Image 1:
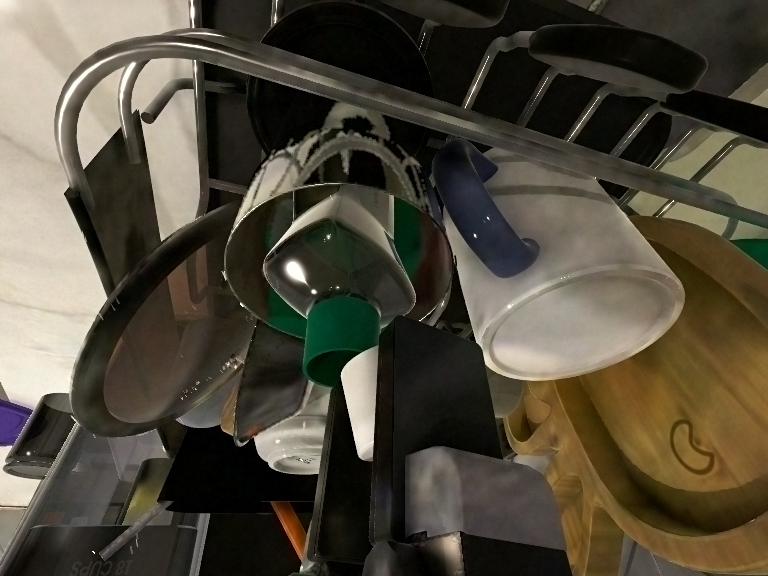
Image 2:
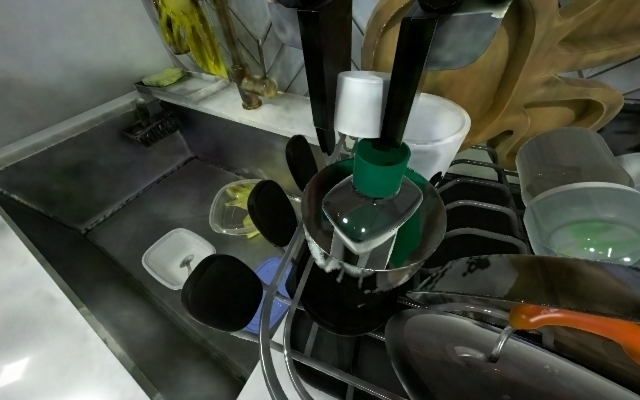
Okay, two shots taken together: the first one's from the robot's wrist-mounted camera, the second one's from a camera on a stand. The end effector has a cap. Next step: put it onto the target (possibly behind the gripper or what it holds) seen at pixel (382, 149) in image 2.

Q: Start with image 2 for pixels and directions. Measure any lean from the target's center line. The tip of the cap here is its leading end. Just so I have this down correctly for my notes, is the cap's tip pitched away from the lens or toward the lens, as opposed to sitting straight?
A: Toward

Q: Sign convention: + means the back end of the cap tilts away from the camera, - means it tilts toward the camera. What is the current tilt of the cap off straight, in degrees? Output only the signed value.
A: +13

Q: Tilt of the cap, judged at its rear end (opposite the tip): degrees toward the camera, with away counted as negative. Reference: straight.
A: -13°

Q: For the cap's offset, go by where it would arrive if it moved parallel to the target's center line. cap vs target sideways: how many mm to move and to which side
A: 8.8 mm, right

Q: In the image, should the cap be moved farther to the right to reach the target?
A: Yes

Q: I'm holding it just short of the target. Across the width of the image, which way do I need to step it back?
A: To the right.

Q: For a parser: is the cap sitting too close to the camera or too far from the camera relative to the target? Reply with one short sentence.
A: It is too far from the camera.

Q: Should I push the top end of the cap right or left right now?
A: Left

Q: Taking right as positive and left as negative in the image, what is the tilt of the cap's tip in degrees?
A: -2°
